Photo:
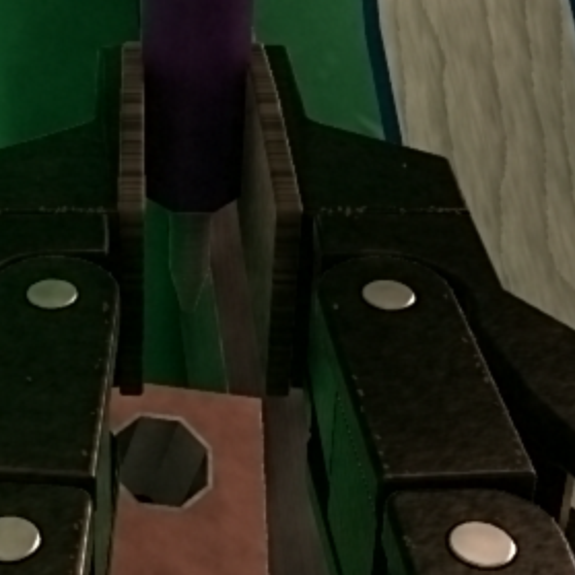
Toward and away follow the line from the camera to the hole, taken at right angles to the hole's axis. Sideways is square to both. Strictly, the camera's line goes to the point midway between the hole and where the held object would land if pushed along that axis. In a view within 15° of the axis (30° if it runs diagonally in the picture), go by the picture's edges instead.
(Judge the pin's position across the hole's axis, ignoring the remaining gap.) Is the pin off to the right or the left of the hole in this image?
The left

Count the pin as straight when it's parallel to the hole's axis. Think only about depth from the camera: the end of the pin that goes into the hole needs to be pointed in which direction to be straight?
Away from the camera

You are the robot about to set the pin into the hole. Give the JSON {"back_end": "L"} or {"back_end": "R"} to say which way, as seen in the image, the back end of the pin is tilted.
{"back_end": "L"}

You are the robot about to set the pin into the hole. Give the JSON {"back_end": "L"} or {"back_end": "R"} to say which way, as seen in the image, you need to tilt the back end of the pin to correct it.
{"back_end": "R"}

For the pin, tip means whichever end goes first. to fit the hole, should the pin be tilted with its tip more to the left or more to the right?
left
